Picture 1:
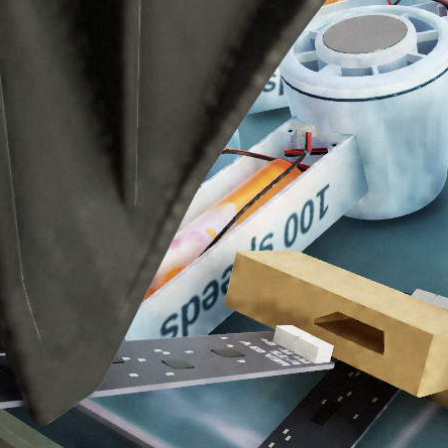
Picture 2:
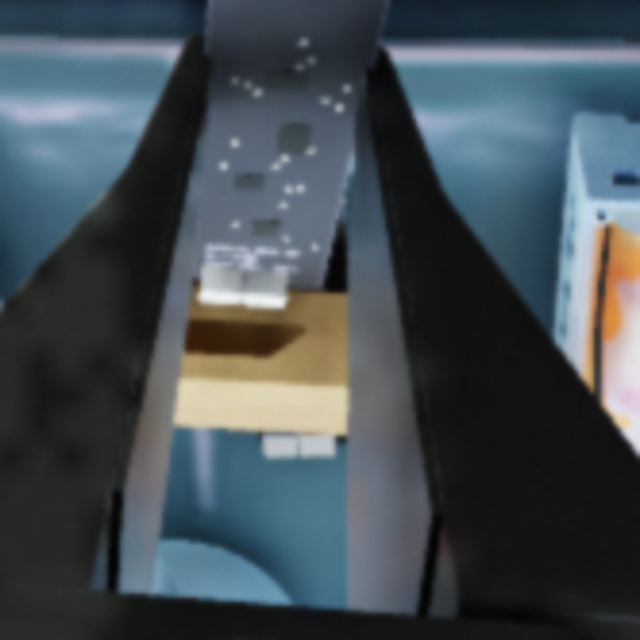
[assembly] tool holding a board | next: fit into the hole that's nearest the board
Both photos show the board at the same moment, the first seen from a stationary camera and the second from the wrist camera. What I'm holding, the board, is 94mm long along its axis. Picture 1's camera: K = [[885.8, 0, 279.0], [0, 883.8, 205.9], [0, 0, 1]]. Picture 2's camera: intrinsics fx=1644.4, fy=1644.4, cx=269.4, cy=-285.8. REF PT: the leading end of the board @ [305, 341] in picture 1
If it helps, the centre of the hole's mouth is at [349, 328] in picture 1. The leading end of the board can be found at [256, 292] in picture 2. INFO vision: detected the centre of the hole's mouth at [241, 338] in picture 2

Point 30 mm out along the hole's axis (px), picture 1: [269, 340]
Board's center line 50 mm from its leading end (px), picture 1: [127, 355]
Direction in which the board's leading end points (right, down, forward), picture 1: [0.67, 0.06, 0.74]
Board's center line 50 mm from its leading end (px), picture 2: [276, 163]
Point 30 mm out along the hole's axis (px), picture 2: [234, 269]
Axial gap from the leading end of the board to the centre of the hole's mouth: 13.0 mm
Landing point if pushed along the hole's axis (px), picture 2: [258, 321]
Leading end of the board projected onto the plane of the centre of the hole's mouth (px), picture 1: [338, 336]
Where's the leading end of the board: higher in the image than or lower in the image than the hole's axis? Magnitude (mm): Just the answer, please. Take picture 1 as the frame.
Lower, 1.3 mm
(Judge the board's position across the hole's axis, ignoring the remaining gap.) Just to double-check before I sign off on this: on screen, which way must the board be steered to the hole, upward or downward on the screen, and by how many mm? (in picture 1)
Upward, 1.3 mm
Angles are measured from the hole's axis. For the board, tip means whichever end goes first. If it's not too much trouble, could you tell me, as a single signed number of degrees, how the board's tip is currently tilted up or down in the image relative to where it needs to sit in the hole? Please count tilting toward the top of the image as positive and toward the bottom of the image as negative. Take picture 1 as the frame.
-3°
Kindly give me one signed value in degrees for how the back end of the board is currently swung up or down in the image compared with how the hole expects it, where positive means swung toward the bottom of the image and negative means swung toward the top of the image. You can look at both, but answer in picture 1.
-3°
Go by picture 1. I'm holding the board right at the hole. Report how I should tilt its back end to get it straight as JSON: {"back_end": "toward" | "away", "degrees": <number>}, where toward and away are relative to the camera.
{"back_end": "toward", "degrees": 4}
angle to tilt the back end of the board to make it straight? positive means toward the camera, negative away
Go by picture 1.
+4°
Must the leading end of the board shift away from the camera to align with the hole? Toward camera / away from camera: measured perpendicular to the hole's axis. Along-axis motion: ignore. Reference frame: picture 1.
No
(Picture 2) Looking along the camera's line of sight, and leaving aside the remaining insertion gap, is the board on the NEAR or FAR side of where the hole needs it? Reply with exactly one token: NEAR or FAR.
FAR
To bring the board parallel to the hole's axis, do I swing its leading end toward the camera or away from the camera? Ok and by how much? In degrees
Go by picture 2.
Toward, 1 degree
